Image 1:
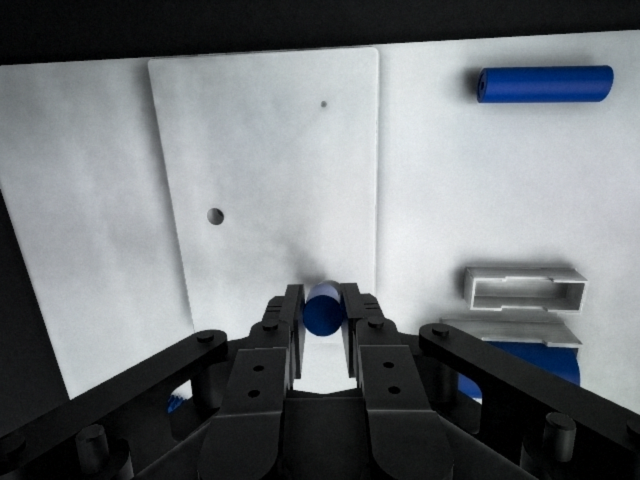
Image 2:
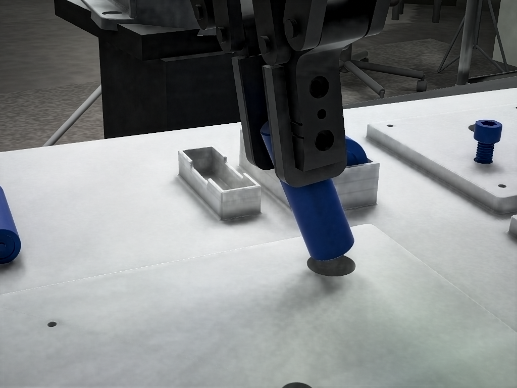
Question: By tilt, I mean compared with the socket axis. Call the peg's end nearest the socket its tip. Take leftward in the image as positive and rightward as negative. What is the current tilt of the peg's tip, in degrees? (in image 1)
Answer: 2°

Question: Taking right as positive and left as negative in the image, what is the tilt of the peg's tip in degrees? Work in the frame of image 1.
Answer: -2°

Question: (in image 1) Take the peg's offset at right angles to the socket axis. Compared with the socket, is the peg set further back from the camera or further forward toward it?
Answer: Further forward

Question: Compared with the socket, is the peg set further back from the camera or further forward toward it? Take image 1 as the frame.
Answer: Further forward

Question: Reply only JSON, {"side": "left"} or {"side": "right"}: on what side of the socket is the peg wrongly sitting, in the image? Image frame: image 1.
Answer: {"side": "left"}

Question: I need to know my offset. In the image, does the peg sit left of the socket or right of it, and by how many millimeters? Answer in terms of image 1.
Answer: Left of it, 3 mm

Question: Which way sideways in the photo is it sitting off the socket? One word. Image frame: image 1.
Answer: left

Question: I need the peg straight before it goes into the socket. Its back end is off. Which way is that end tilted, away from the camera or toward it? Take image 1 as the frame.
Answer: Toward the camera.
